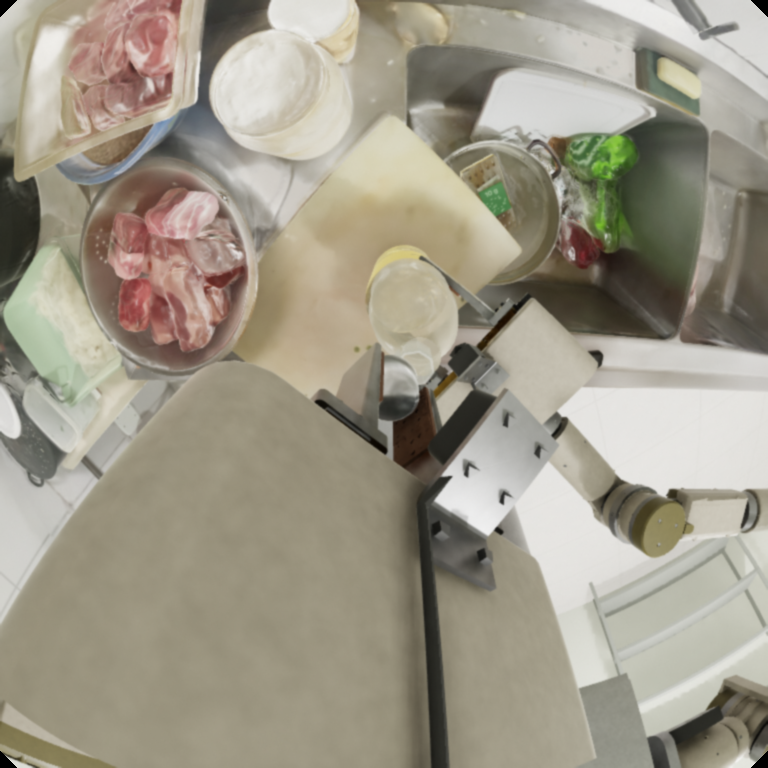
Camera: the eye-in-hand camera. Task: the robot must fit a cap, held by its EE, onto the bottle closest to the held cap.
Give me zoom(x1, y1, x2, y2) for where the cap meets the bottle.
zoom(300, 270, 480, 450)
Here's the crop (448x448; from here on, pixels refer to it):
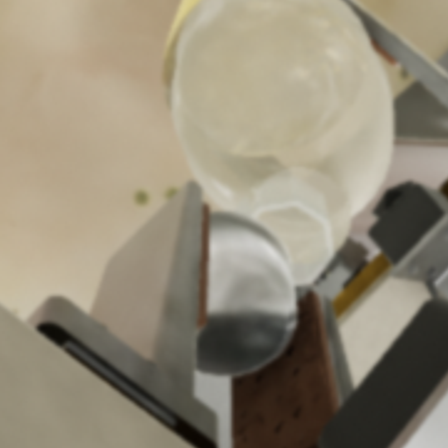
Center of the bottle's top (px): (285, 246)
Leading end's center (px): (223, 273)
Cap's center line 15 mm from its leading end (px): (222, 308)
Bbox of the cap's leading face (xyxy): [155, 211, 291, 331]
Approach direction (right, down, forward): [0.01, -0.49, 0.87]
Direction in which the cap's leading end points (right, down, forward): [0.02, -0.49, 0.87]
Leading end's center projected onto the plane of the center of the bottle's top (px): (223, 229)
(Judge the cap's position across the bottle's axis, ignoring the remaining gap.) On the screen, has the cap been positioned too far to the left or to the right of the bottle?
It has been positioned too far to the left.
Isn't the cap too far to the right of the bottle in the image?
No
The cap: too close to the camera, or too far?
Too close
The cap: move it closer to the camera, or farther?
Farther
